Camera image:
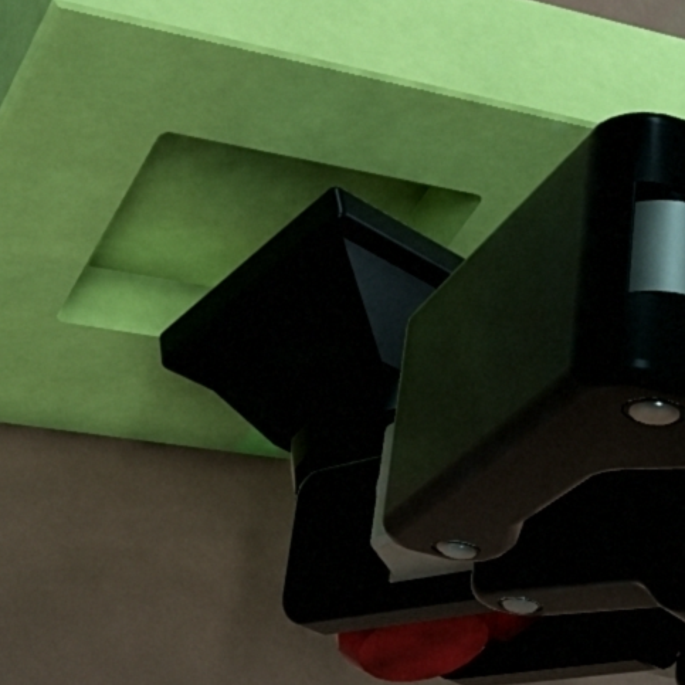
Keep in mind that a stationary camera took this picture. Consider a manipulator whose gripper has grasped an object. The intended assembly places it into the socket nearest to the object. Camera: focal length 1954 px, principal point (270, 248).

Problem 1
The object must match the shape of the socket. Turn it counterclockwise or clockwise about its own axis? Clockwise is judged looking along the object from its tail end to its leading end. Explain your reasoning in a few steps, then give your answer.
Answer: Across its leading end, its midline runs from (277, 392) to (455, 248)
Matched to the socket, that would run from (308, 402) to (423, 236)
So it's rolled about 17° clockwise
Final answer: Counterclockwise
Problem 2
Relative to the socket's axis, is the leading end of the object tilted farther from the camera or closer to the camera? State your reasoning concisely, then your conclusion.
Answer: If it were straight, the object would be seen about 53° from end-on
It's seen about 50° from end-on
Its tail end leans 53 - 50 = 3° closer to the camera, so its leading end points farther from the camera
Final answer: Farther
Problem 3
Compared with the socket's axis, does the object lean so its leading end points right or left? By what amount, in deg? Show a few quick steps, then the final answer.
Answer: Leading end at (363, 322)
50 mm back along its center line: (425, 594)
If it were straight, that would be at (437, 601)
The difference has a component of 10.2 px left
At about 7.25 px/mm, that's 10.2 / 7.25 = 1.4 mm
Its tail end leans asin(1.4 / 50) = 2° that way, so its leading end points right
Final answer: 2° right
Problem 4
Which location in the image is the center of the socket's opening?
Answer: (268, 258)
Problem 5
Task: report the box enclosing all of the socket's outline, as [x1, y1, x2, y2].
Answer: [54, 130, 485, 367]
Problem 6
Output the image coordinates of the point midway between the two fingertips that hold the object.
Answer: (379, 586)
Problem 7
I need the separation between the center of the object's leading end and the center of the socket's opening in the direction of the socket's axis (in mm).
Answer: 15.8
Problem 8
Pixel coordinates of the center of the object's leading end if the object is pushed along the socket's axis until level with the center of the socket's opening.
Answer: (343, 246)
